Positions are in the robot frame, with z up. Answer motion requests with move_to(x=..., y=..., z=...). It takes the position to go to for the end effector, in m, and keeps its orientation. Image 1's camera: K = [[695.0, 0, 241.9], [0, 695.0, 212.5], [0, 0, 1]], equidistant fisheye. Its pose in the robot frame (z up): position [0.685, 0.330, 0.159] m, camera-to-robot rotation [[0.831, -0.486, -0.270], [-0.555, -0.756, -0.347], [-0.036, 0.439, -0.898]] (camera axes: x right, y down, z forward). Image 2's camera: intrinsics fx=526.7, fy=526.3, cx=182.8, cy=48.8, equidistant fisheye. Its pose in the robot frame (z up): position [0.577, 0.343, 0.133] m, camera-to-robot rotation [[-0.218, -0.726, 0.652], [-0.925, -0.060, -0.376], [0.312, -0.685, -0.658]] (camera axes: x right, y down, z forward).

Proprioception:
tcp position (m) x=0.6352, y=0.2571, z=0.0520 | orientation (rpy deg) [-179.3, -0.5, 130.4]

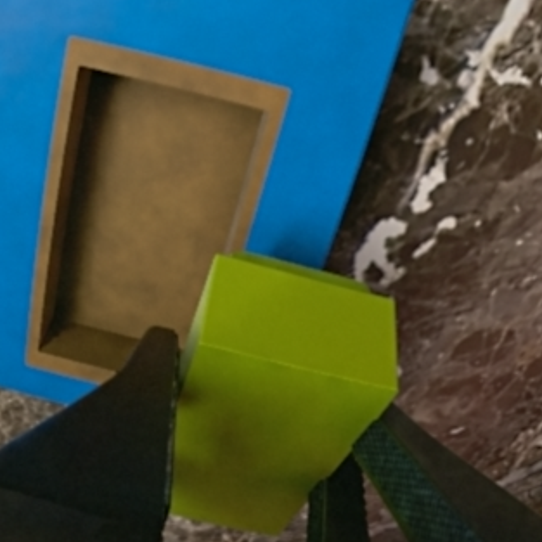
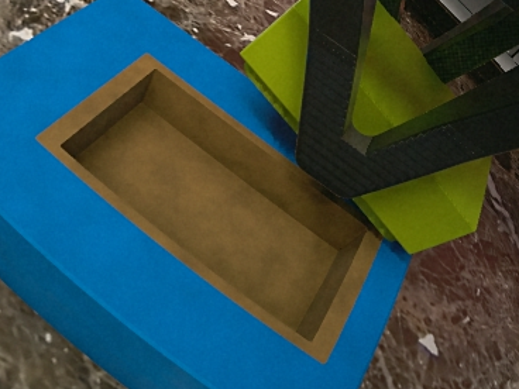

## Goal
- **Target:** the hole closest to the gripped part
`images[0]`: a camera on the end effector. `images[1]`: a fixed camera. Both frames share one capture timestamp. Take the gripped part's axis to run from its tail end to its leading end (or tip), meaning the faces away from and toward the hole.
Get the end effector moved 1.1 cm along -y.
move_to(x=0.6352, y=0.2461, z=0.0520)
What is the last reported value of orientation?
[-179.3, -0.5, 130.4]
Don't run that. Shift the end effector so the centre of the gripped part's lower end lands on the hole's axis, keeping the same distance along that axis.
move_to(x=0.6258, y=0.2877, z=0.0520)
